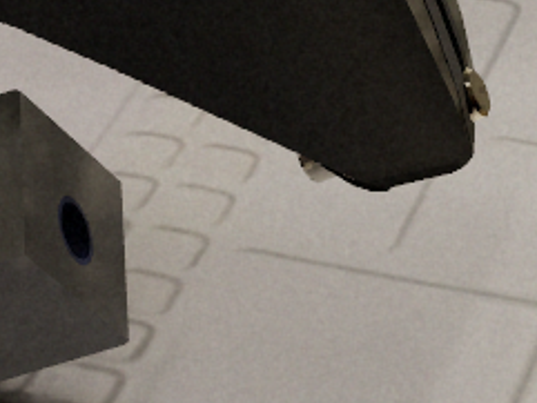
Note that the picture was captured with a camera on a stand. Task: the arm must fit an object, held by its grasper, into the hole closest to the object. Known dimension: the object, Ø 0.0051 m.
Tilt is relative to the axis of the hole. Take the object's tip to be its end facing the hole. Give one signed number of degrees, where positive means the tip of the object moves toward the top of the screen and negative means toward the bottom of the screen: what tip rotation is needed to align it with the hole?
4

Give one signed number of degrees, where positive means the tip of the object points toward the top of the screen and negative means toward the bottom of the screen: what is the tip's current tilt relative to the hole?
-4
